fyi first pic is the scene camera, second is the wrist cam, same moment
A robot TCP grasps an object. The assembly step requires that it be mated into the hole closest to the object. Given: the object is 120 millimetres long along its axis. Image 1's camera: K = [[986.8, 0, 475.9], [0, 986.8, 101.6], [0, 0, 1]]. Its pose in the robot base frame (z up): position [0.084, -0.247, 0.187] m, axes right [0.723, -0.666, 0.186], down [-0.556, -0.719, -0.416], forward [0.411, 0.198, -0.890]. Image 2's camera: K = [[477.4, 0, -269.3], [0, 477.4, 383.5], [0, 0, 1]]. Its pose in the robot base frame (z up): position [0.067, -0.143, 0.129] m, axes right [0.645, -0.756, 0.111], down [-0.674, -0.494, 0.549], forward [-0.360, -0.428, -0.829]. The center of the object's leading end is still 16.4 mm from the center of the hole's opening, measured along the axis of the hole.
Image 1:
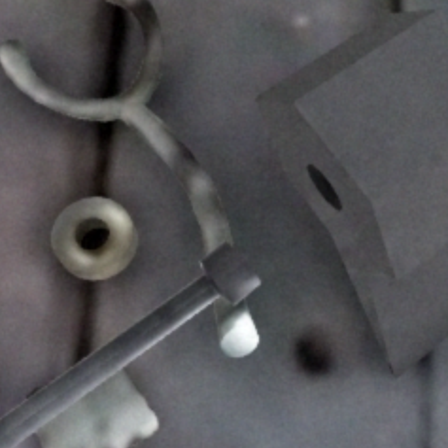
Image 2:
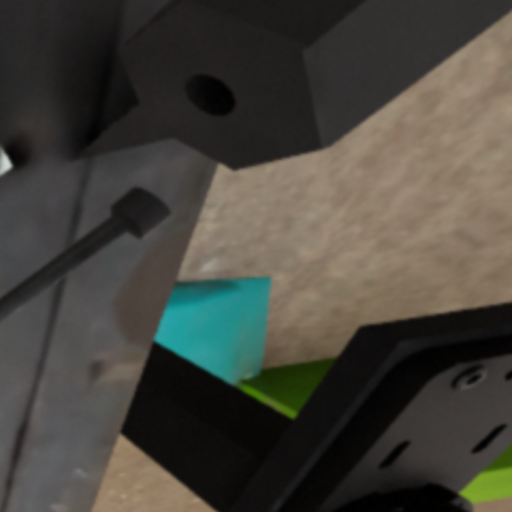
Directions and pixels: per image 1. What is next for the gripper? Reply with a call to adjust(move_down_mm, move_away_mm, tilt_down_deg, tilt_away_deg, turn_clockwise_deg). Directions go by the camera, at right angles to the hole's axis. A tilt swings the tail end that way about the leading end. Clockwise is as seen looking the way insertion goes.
adjust(-2.0, 7.3, -1, -4, 0)
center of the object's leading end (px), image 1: [244, 260]
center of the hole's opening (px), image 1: [324, 187]
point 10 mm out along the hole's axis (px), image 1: [267, 226]
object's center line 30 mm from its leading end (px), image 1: [42, 409]
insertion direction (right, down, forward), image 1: [0.75, -0.53, 0.40]
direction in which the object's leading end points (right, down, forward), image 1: [0.76, -0.56, 0.33]
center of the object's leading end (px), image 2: [152, 200]
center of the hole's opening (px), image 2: [209, 95]
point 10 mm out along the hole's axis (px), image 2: [149, 146]
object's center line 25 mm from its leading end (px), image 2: [14, 303]
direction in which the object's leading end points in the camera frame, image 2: [0.68, -0.61, -0.41]
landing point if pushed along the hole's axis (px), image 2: [256, 116]
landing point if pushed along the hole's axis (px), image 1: [342, 191]
